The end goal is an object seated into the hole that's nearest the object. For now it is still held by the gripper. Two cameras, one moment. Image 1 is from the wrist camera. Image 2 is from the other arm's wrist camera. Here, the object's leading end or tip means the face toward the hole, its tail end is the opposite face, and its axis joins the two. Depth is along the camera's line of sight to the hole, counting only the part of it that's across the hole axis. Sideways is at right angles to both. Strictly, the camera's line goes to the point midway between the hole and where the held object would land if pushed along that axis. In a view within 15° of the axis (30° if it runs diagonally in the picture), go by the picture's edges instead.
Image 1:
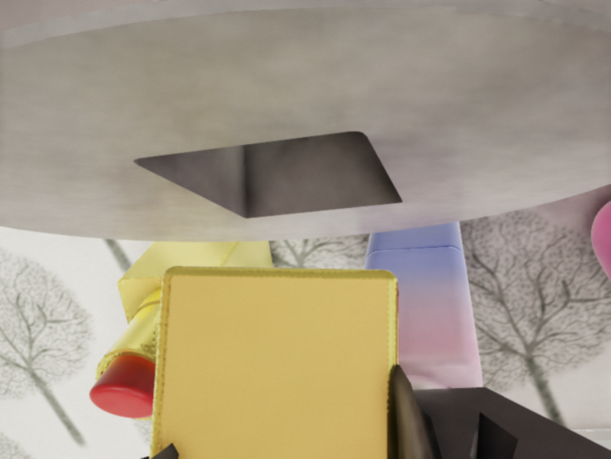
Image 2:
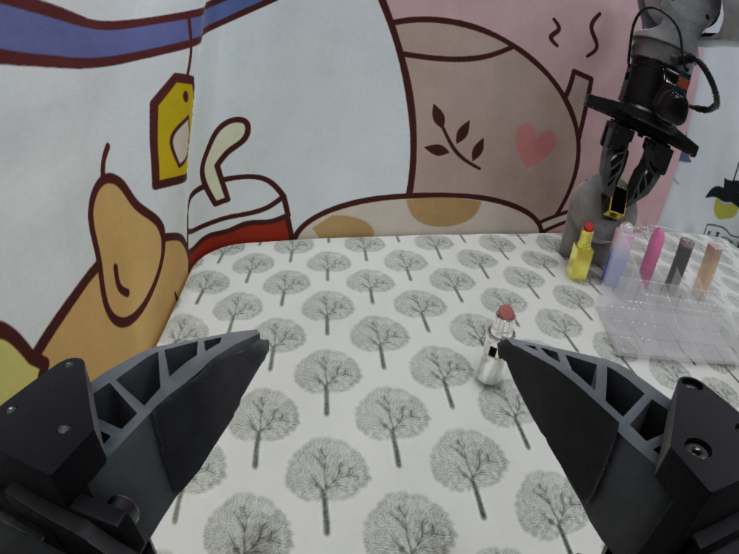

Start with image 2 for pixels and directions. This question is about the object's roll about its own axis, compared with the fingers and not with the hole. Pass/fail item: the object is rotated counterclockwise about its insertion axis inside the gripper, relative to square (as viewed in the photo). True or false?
True
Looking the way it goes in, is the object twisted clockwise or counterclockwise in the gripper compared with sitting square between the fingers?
It's twisted counterclockwise in the gripper.
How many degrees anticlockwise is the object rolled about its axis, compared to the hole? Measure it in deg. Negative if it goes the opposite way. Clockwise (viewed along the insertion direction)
-12
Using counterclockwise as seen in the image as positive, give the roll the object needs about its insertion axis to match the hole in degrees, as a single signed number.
12
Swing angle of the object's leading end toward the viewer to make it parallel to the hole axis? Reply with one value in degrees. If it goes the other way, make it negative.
1
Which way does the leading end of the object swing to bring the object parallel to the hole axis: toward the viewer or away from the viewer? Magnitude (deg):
toward, 1 degree
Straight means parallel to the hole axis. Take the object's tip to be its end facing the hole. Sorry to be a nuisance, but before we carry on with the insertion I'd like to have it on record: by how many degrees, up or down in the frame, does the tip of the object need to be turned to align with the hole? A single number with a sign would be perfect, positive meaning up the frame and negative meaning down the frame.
+6°
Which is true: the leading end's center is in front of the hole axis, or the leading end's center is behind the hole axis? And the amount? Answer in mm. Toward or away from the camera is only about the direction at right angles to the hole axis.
in front, 0.6 mm
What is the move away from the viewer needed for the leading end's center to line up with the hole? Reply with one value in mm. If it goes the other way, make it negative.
0.6
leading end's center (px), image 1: [289, 290]
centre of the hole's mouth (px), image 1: [290, 184]
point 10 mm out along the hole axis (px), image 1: [294, 271]
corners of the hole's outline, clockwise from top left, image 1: [127, 159], [363, 129], [403, 202], [245, 218]
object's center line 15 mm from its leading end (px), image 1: [285, 429]
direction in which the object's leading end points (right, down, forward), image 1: [0.02, -0.97, 0.22]
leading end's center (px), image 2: [612, 204]
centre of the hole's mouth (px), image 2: [609, 206]
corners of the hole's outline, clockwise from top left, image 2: [601, 191], [616, 193], [616, 221], [601, 219]
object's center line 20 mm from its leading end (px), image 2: [618, 199]
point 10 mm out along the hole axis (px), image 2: [612, 204]
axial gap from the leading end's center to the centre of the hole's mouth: 12.1 mm
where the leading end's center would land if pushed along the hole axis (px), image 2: [608, 206]
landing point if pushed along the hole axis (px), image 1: [283, 185]
